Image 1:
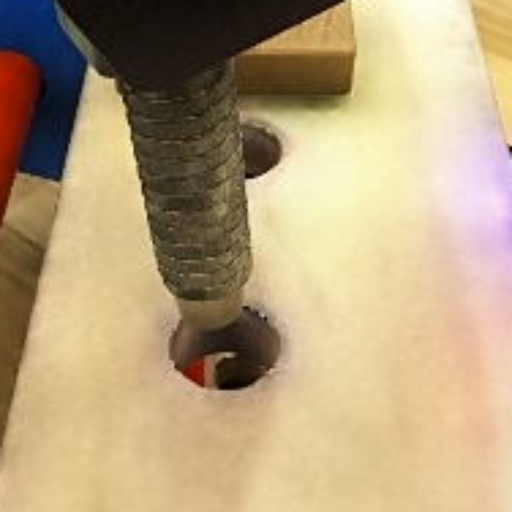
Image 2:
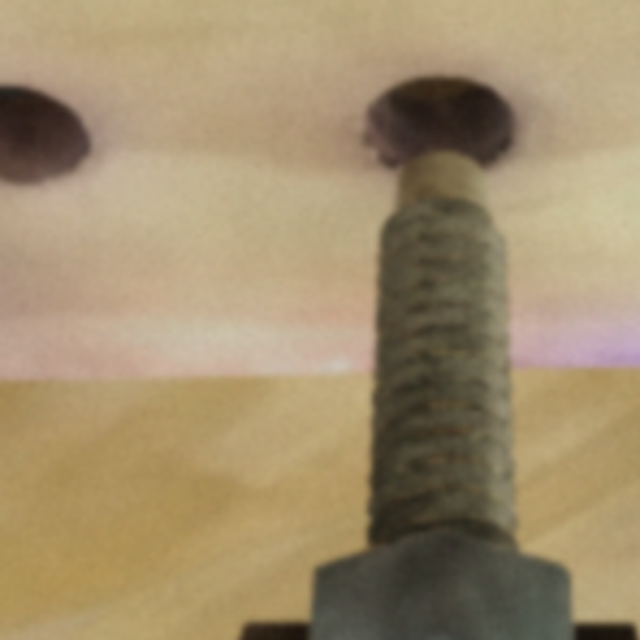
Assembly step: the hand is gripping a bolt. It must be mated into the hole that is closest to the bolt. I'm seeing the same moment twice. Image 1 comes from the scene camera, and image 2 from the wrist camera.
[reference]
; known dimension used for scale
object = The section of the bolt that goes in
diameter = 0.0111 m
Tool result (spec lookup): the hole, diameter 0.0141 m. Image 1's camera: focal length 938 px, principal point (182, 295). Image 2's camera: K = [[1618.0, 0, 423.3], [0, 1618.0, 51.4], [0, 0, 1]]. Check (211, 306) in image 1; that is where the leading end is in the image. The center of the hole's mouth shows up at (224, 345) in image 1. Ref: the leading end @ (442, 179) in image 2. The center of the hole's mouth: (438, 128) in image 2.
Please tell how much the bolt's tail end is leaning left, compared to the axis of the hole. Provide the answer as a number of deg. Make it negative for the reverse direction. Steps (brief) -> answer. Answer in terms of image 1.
Leading end at (211, 306)
30 mm back along its center line: (183, 118)
If it were straight, that would be at (204, 112)
The difference has a component of 20.8 px left
At about 9.86 px/mm, that's 20.8 / 9.86 = 2.1 mm
Its tail end leans asin(2.1 / 30) = 4° that way, so its leading end points right
Final answer: 4
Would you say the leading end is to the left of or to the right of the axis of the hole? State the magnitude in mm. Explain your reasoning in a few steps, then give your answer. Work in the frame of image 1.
Leading end at (211, 306), hole at (224, 345)
Gap along the axis ≈ 7.5 mm
Pushed straight in, it lands at (213, 343)
Its miss has a component of 11.4 px left
Scale that way ≈ 7.63 px/mm
Offset = 11.4 / 7.63 = 1.5 mm
Final answer: Left, 1.5 mm
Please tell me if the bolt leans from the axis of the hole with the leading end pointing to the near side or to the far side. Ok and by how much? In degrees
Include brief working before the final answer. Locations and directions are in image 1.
Leading end at (211, 306)
30 mm back along its center line: (183, 118)
If it were straight, that would be at (204, 112)
The difference has a component of 4.3 px to the near side
At about 6.01 px/mm, that's 4.3 / 6.01 = 0.7 mm
Its tail end leans asin(0.7 / 30) = 1° that way, so its leading end points to the far side
Final answer: Far side, 1 deg
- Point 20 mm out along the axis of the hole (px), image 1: (221, 236)
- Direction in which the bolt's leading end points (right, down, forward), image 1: [0.12, 0.65, 0.75]
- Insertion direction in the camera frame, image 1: [0.05, 0.67, 0.74]
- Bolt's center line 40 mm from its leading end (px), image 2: (440, 579)
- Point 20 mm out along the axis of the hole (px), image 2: (444, 302)
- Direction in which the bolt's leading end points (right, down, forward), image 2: [0.01, -0.68, 0.74]
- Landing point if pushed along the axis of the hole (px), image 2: (440, 118)
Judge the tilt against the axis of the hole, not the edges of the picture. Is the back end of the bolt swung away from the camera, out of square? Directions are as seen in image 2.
No
